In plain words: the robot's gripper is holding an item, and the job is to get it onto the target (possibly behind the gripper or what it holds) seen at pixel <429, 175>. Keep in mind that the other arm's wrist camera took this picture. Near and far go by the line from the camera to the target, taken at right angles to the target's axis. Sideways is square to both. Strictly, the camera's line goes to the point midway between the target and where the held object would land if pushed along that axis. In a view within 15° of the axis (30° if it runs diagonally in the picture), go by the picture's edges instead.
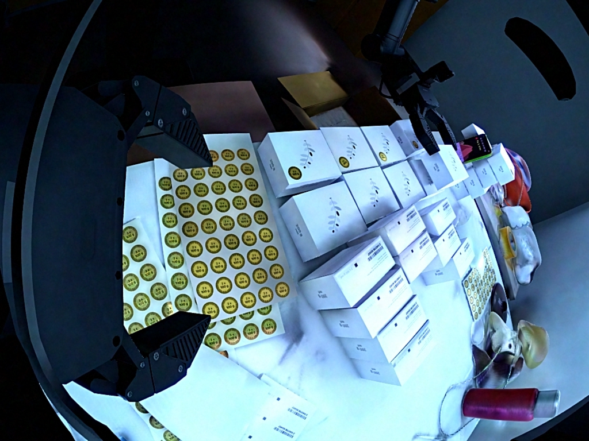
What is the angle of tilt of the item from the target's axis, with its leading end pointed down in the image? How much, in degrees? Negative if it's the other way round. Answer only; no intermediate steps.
3

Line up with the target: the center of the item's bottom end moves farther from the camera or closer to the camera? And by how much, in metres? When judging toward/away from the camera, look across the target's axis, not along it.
Unclear from this view: somewhere between 0.0270 m closer and 0.0040 m closer. I'd look again from closer, or from another side.

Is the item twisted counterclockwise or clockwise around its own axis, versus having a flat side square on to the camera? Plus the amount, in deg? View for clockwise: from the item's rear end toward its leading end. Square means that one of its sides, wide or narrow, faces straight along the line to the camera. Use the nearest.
clockwise, 9°
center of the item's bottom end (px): [438, 171]
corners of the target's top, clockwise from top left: [410, 159], [430, 158], [445, 189], [427, 196]
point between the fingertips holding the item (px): [448, 162]
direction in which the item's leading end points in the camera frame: [-0.42, 0.36, 0.83]

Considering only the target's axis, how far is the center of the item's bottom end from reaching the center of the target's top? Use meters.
Hard to tell at this size: roughly 0.0000 to 0.0460 m. A closer look would settle it.
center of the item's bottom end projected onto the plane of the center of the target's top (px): [430, 175]
